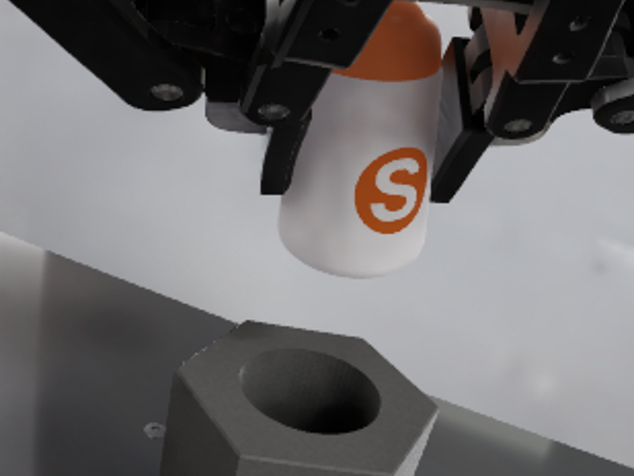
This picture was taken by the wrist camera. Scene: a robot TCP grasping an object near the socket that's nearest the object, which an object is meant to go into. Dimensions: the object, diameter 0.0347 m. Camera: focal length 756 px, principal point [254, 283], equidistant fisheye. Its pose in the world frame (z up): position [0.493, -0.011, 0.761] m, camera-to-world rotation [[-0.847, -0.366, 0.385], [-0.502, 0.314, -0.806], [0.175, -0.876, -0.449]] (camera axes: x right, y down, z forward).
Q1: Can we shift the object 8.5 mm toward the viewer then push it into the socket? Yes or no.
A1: No. Swing the object's upper end 6 degrees to the right and 12 degrees away from the viewer, pivoting on its lower end. Then make that move, and guide it straight in.

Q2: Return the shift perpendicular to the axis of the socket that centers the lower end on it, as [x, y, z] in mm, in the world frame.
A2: [-2.6, 8.1, 0.0]

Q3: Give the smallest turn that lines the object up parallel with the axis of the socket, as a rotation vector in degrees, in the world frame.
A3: [13, -2, 0]

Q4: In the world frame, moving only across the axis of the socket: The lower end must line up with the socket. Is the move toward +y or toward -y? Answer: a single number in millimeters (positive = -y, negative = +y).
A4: -8.1
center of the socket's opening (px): [311, 388]
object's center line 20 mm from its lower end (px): [358, 165]
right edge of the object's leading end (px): [418, 251]
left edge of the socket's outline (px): [241, 369]
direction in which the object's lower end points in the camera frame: [-0.03, 0.79, 0.61]
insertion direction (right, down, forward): [-0.17, 0.88, 0.45]

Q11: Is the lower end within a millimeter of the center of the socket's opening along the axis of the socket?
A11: no
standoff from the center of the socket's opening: 37.4 mm
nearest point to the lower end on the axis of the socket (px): [345, 253]
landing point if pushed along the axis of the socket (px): [316, 371]
